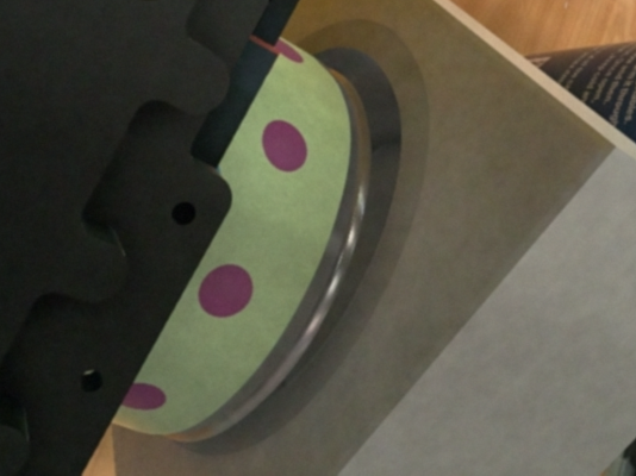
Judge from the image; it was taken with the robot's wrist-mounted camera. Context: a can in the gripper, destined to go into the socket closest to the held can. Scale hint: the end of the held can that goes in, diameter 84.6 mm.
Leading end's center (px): (241, 242)
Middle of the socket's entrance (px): (264, 220)
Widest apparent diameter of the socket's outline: 397 px
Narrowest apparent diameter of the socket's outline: 189 px
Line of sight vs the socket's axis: 62°
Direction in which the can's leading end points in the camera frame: [0.78, 0.44, 0.44]
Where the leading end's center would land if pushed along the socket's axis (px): (260, 250)
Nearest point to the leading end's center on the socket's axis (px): (246, 211)
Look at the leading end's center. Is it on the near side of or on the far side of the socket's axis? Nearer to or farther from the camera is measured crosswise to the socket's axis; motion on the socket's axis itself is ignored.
Near side
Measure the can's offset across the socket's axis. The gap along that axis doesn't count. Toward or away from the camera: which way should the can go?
Away from the camera
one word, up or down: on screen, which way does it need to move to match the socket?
up
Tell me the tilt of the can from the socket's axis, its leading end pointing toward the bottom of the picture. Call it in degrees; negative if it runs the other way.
1
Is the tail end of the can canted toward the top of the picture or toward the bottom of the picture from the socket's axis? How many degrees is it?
Up, 1°
